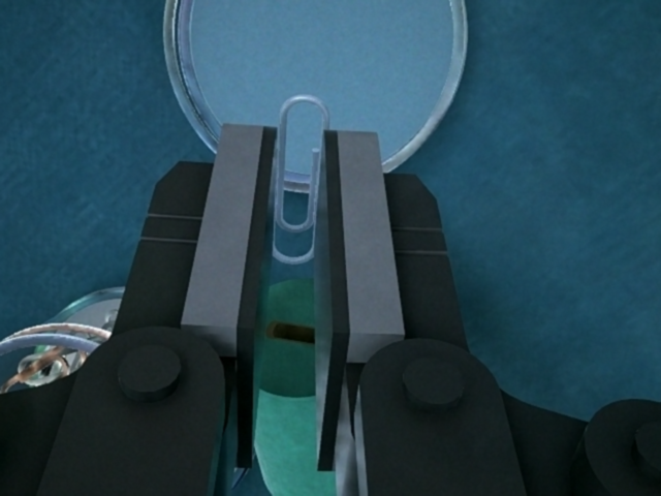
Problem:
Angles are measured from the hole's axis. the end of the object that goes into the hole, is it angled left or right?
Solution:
left
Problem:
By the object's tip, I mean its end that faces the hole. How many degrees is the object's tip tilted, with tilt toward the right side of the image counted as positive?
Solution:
-9°
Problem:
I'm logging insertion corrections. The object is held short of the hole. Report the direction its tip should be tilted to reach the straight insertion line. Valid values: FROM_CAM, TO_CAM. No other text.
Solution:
FROM_CAM
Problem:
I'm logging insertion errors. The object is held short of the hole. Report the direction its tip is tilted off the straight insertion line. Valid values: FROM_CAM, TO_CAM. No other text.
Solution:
TO_CAM
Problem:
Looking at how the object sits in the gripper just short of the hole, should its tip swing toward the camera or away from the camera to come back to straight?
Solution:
Its tip should swing 5° away from the camera.
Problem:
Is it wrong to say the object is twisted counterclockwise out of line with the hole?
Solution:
No
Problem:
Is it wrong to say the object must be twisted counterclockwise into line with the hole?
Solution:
Yes
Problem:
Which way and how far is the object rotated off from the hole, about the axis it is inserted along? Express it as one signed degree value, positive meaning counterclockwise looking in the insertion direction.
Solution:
+13°
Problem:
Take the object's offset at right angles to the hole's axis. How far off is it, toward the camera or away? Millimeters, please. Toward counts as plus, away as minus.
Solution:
-4.2 mm
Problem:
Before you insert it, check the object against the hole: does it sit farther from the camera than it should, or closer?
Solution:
Farther
